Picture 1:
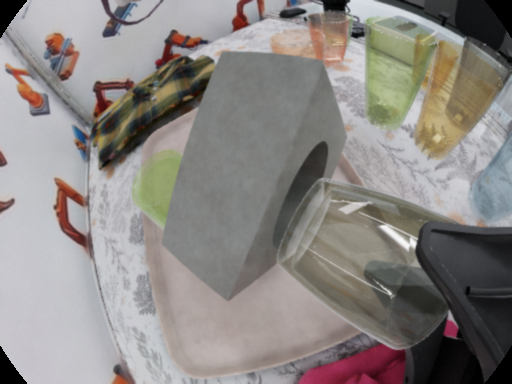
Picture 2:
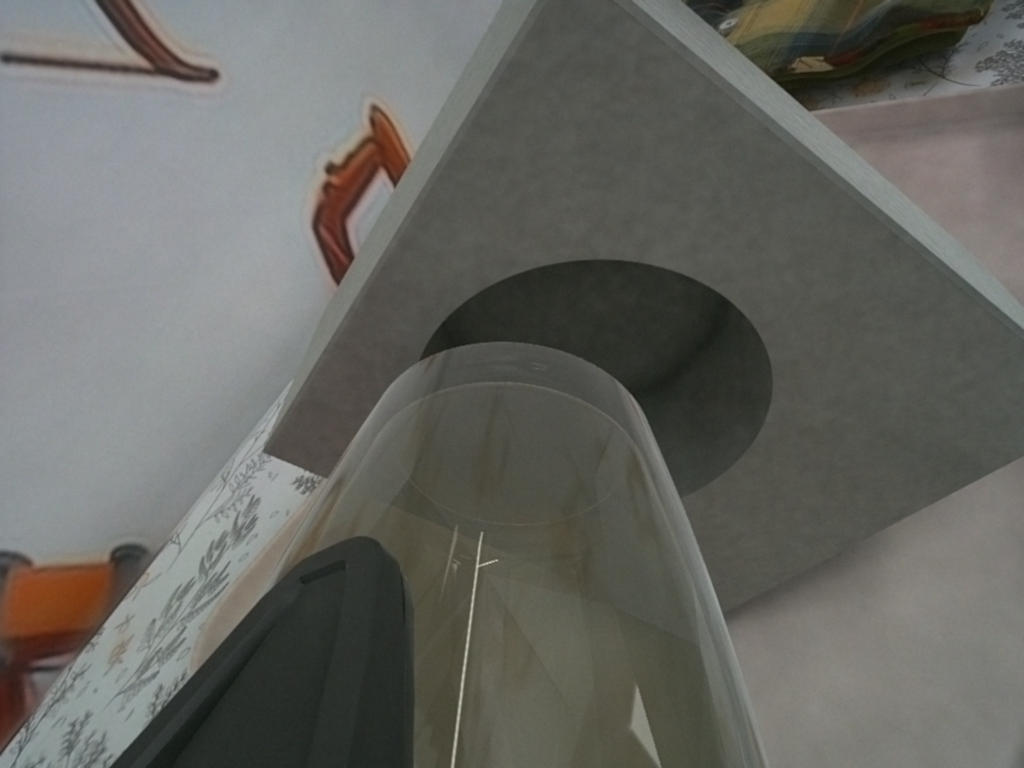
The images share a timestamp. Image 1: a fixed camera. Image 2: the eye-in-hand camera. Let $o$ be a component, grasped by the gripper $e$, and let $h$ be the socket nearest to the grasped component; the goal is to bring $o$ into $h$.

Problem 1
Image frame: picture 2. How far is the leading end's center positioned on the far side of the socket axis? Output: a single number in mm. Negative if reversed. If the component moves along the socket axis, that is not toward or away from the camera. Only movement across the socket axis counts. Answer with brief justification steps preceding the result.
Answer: Picture 2: leading end at [510, 448], socket at [588, 412]
Picture 1: leading end at [302, 222], socket at [304, 197]
Let g be the gap along the axis, d the offset away from picture 2's camera, and s the offset to the right in picture 2
s ≈ -15.5 mm
In picture 2 it looks 6.3 mm out along the axis: 0.71 g + 0.71 d + 0.06 s = 6.3
In picture 1 it looks 5.2 mm out along the axis: 0.98 g + 0.15 d + 0.15 s = 5.2
Solving: g = 7.2 mm, d = 3.0 mm
=> +3.0
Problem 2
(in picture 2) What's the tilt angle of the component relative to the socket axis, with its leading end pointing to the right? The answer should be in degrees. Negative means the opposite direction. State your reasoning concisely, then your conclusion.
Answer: Leading end at [510, 448]
50 mm back along its center line: [486, 714]
If it were straight, that would be at [494, 717]
The difference has a component of 6.7 px to the left
At about 7.2 px/mm, that's 6.7 / 7.2 = 0.9 mm
Its rear end leans asin(0.9 / 50) = 1° that way, so its leading end points to the right
=> +1
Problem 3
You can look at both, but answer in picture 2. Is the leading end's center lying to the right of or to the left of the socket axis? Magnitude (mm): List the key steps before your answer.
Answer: Leading end at [510, 448], socket at [588, 412]
Gap along the axis ≈ 7.3 mm
Pushed straight in, it lands at [512, 421]
Its miss has a component of 76.3 px to the left
Scale that way ≈ 4.94 px/mm
Offset = 76.3 / 4.94 = 15.4 mm
=> left, 15.4 mm
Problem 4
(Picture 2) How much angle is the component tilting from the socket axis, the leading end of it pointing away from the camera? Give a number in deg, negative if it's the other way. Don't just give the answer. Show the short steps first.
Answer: If it were straight, the component would be seen about 48° from end-on
It's seen about 47° from end-on
Its rear end leans 48 - 47 = 1° nearer to the camera, so its leading end points further from the camera
=> +1
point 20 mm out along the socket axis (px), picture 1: [334, 211]
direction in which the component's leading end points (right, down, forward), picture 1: [-0.80, -0.40, 0.45]
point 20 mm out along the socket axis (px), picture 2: [593, 491]
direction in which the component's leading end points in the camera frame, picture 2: [0.06, -0.66, 0.75]
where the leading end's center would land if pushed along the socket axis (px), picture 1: [291, 216]
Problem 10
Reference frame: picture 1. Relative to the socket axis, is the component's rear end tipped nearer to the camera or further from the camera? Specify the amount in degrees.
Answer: nearer, 2 deg
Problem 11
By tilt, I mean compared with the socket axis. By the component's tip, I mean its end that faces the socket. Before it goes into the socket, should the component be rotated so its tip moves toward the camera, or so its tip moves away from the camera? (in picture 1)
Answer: It should be rotated so its tip moves toward the camera.
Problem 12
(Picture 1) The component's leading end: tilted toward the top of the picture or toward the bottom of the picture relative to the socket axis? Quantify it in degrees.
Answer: 0 deg
